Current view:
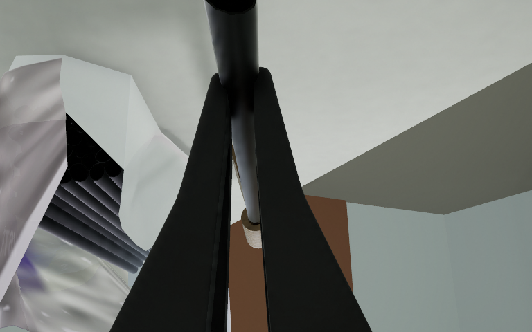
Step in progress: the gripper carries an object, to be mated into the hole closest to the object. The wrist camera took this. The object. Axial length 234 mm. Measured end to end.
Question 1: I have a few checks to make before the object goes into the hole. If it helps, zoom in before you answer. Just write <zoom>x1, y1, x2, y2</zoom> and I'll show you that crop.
<zoom>200, 170, 300, 270</zoom>
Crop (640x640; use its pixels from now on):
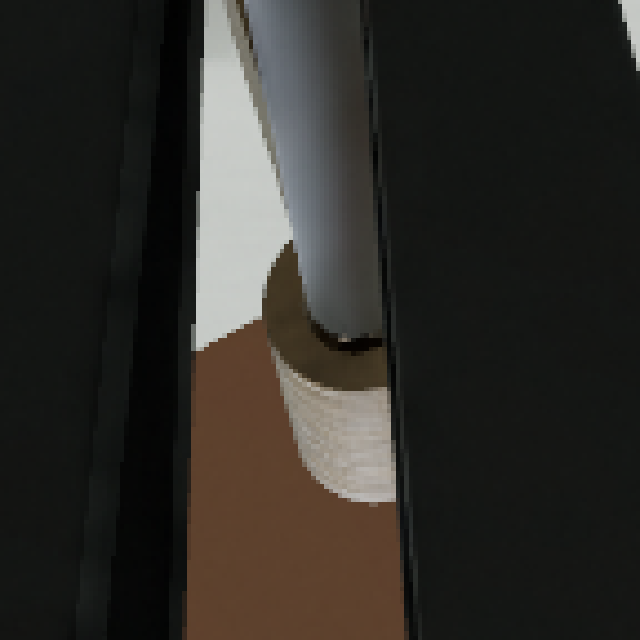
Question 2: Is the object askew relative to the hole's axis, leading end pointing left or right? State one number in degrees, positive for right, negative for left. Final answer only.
-1
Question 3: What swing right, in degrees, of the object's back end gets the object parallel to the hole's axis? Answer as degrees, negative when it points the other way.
-1
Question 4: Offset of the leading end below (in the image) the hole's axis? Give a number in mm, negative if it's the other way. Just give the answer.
0.5
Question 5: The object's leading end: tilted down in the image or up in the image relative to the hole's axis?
Up
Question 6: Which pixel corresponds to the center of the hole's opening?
[354, 301]
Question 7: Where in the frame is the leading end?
[352, 292]
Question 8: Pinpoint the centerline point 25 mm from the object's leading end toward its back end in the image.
[347, 247]
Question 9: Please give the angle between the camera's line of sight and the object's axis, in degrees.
9
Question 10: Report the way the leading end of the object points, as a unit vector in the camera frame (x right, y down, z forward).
[0.00, 0.25, 0.97]
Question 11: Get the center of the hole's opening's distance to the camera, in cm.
31.4 cm
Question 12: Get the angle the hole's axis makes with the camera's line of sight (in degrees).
13
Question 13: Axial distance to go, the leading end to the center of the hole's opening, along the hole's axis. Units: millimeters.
Unclear from nearly end-on: probably 0 to 22 mm. A look from the side would help.
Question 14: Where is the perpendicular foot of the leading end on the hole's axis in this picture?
[352, 287]
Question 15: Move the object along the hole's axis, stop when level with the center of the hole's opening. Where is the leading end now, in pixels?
[354, 306]
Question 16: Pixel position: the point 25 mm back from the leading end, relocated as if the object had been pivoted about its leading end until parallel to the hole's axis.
[341, 224]
